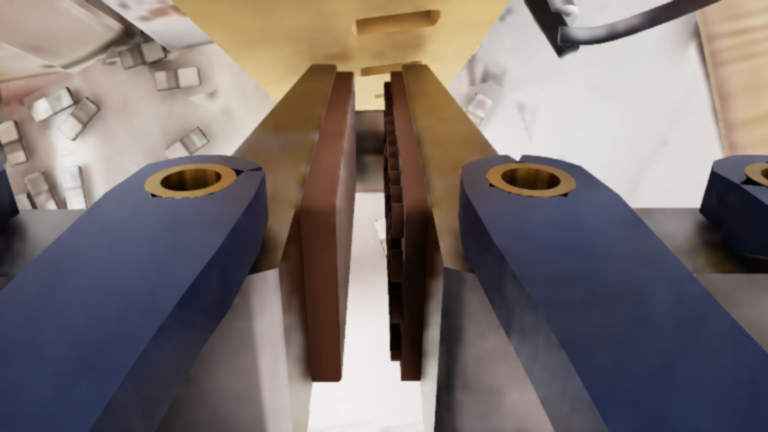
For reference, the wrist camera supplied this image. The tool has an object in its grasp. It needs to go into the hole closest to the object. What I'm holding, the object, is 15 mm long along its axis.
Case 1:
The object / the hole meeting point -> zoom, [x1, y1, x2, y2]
[260, 20, 490, 250]
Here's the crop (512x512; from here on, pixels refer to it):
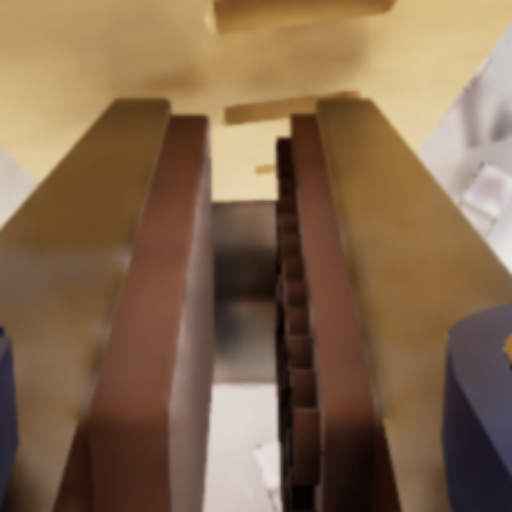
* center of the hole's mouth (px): (289, 108)
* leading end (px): (240, 202)
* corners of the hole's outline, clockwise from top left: (216, 107), (364, 88), (356, 109), (218, 127)
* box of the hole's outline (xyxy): [216, 88, 364, 127]
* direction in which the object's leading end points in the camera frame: [-0.03, -1.00, 0.03]
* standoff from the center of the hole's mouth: 8 mm
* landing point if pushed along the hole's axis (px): (228, 107)
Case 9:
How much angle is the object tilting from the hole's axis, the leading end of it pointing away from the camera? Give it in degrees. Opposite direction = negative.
4.5
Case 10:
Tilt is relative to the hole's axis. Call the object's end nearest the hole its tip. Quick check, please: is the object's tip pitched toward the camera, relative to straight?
No
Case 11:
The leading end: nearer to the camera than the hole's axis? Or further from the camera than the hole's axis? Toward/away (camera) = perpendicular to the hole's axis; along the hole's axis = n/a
nearer
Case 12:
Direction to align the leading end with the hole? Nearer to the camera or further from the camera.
further
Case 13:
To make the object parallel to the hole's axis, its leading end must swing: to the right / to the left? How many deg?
5.8° left
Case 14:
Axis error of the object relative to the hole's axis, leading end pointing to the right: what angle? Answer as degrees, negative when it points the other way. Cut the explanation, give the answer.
5.8
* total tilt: 7.4°
